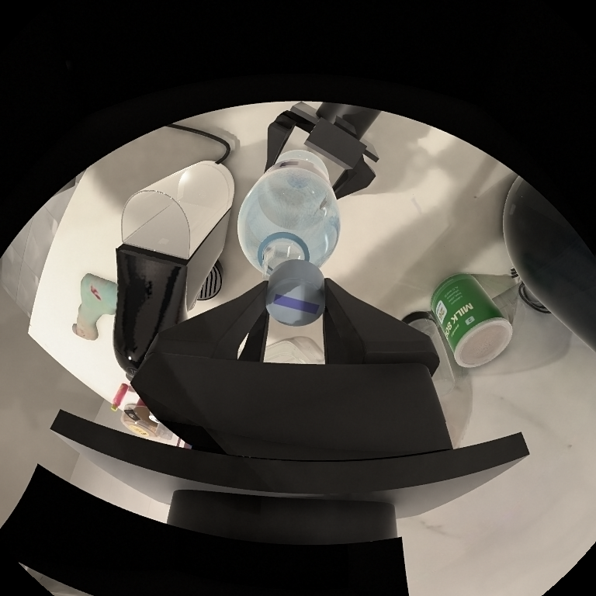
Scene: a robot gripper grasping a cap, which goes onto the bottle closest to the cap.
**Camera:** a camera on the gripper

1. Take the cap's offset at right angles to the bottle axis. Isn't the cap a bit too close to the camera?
Yes

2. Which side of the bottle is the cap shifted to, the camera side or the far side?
The camera side, 5.1 mm.
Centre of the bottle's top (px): (280, 272)
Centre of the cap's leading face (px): (296, 284)
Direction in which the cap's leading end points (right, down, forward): [0.04, -0.58, 0.81]
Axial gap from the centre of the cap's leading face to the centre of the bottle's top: 17.1 mm
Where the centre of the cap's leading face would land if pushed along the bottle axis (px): (298, 267)
